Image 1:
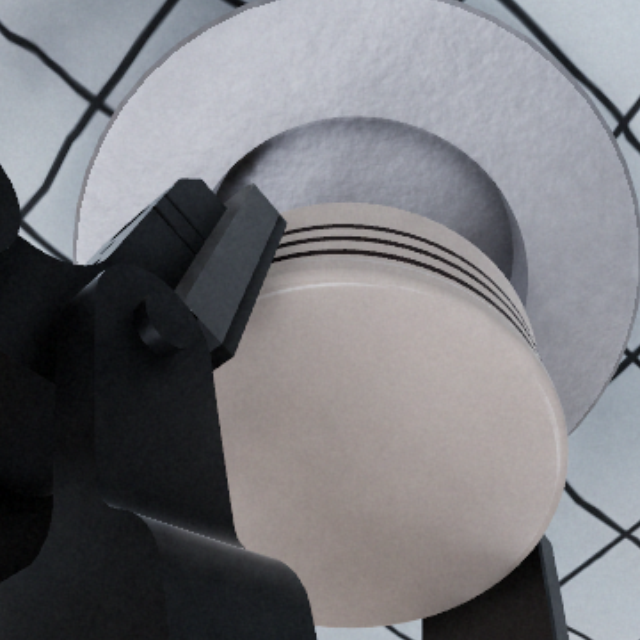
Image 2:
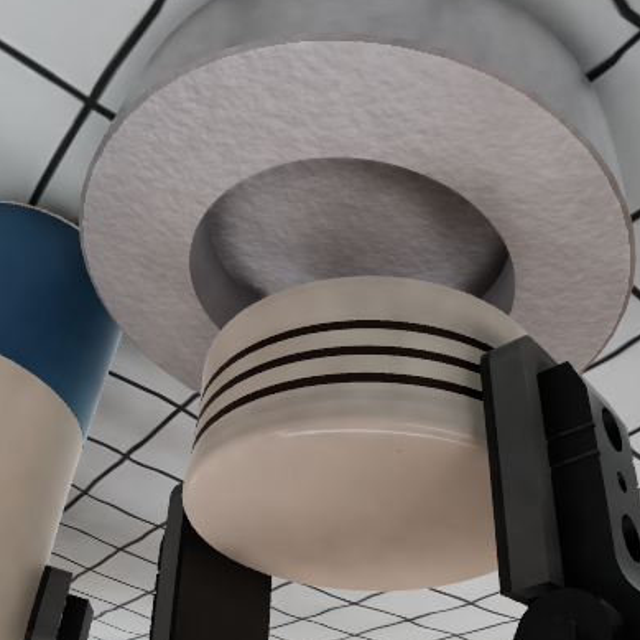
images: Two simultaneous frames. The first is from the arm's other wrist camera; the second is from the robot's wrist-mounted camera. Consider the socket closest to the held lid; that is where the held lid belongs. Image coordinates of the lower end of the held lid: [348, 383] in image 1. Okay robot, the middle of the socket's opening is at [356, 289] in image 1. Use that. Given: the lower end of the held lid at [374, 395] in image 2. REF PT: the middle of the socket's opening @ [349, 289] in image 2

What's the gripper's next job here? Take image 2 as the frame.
Tilt the held lid's tail end 4 degrees to the left, pivoting on its leading end. Shift the held lid 7.2 mm to the left. Then push it straight in.
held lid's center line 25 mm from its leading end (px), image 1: [341, 479]
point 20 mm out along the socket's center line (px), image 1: [354, 332]
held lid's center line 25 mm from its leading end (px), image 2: [371, 517]
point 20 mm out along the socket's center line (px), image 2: [339, 367]
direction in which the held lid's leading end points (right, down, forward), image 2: [0.00, -0.78, 0.62]
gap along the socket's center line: 25.2 mm
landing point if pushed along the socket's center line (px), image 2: [384, 294]
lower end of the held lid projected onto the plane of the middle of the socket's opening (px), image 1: [351, 323]
